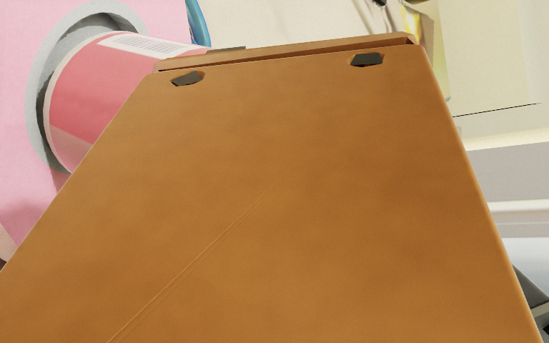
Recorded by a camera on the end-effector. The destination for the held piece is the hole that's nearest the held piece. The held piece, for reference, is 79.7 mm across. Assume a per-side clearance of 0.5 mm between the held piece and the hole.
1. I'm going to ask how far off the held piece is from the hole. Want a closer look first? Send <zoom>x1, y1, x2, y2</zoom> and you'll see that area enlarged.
<zoom>0, 0, 310, 310</zoom>
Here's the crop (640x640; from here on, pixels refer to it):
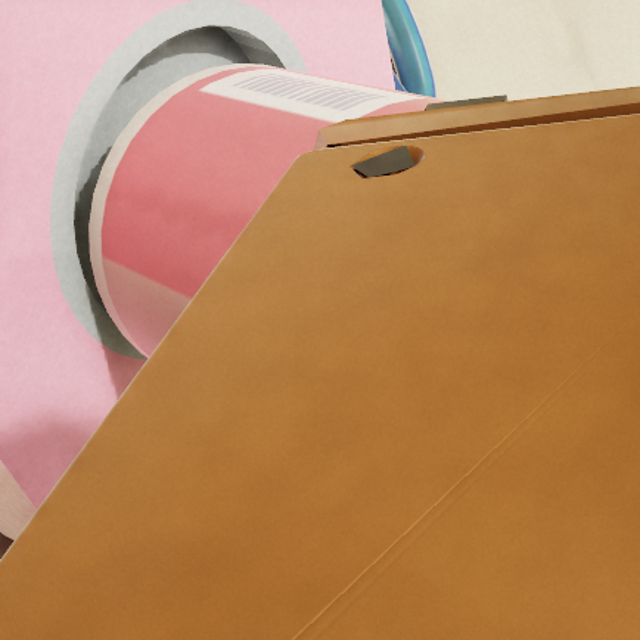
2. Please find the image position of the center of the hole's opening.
[203, 187]
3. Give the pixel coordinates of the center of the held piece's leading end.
[248, 228]
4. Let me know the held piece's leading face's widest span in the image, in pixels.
322 px
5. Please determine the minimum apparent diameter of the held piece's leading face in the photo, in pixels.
281 px
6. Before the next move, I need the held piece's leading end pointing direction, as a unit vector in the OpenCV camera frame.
[-0.74, -0.28, 0.62]
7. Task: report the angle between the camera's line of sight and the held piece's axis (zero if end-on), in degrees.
33.9°
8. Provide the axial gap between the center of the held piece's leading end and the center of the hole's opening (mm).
17 mm
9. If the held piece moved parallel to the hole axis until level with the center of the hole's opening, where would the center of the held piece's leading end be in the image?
[195, 208]
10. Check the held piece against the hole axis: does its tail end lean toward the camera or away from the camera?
Toward
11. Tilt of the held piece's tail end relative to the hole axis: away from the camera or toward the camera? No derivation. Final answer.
Toward
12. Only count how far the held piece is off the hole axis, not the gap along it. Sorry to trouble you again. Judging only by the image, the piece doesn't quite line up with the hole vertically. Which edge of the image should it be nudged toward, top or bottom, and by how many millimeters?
Top, 6 mm
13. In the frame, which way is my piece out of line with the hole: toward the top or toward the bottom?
bottom
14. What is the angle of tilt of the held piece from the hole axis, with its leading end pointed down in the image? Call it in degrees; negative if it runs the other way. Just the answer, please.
0.4
